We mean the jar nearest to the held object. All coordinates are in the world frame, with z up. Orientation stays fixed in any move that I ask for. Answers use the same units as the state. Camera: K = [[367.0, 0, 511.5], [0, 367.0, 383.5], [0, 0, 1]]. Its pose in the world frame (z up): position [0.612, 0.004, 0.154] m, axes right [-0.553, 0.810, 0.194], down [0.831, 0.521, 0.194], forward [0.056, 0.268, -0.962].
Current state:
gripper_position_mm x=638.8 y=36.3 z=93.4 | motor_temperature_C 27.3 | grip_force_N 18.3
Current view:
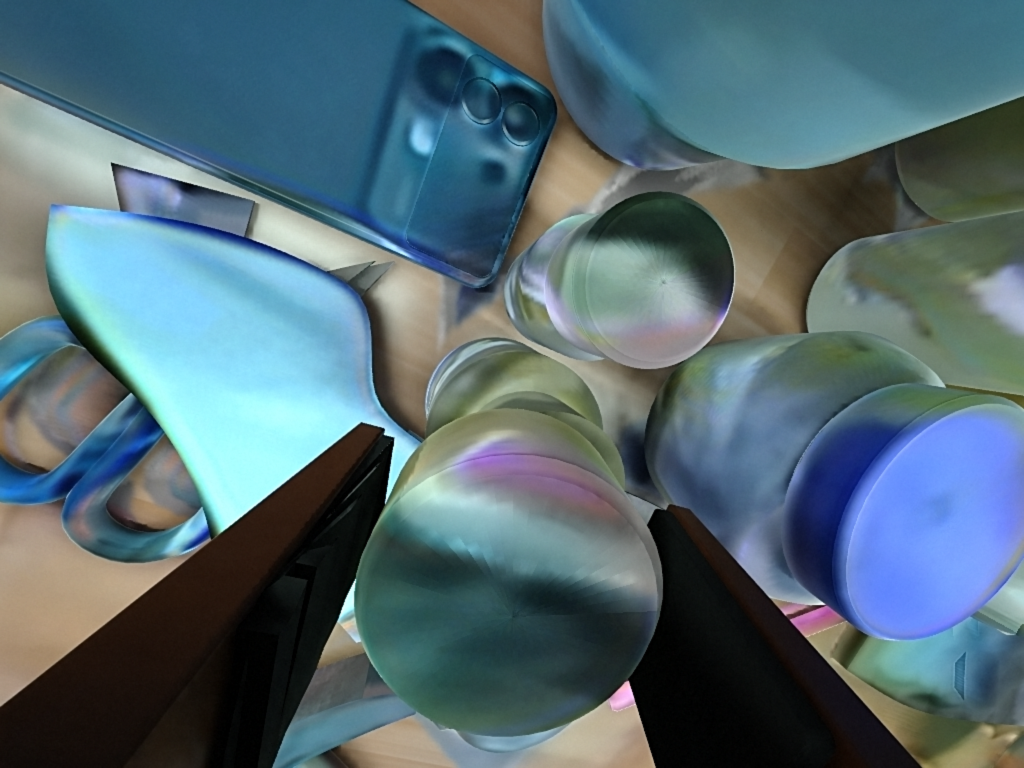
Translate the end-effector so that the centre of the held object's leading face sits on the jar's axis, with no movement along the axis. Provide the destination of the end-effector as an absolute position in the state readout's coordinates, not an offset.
x=630.7 y=44.3 z=93.4

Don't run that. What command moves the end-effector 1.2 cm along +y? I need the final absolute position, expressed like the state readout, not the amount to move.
x=638.8 y=48.3 z=93.4

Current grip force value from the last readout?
18.3 N
